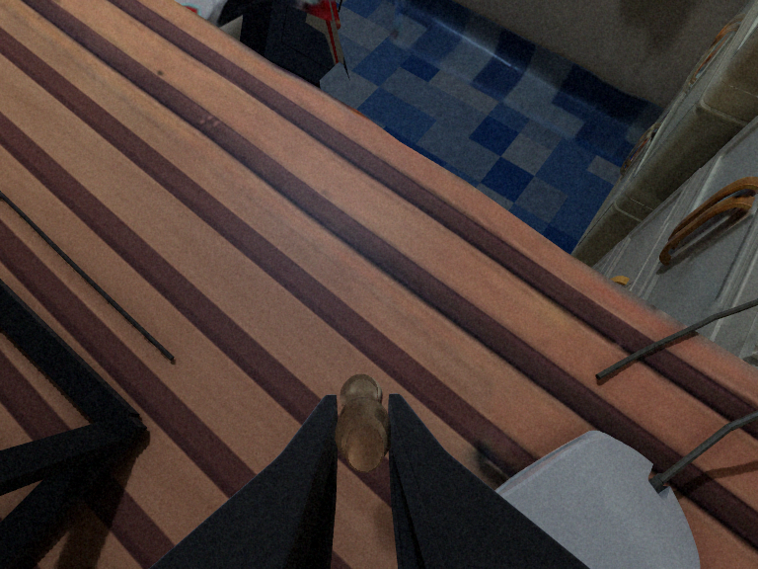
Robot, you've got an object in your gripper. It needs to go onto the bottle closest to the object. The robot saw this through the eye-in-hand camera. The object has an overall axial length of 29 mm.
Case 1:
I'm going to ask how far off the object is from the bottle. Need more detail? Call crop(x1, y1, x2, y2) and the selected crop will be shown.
crop(260, 320, 470, 530)
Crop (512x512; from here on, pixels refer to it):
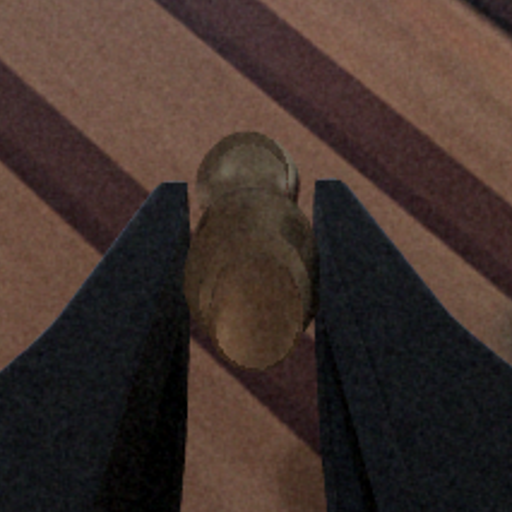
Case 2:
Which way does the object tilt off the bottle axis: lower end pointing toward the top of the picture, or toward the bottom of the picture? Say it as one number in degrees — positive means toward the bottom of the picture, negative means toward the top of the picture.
-16
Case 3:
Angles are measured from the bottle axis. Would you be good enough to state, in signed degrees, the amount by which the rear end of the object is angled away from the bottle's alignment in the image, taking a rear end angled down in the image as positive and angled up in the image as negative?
+16°
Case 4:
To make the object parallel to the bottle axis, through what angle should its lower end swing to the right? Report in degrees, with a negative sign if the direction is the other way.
+2
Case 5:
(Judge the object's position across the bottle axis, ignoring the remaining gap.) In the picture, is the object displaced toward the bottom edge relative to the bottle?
Yes
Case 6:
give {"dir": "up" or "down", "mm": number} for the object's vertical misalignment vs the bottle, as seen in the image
{"dir": "down", "mm": 9.8}
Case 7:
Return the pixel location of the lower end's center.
[253, 251]
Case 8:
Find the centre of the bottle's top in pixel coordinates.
[246, 173]
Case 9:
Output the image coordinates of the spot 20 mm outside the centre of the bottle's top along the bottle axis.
[240, 146]
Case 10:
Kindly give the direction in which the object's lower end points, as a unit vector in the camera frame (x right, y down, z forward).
[-0.04, 0.11, 0.99]
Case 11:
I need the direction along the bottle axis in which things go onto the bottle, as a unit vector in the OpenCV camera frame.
[-0.01, 0.38, 0.93]
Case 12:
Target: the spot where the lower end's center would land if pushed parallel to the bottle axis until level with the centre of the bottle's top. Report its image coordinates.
[255, 257]
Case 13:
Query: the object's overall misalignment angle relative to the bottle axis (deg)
16
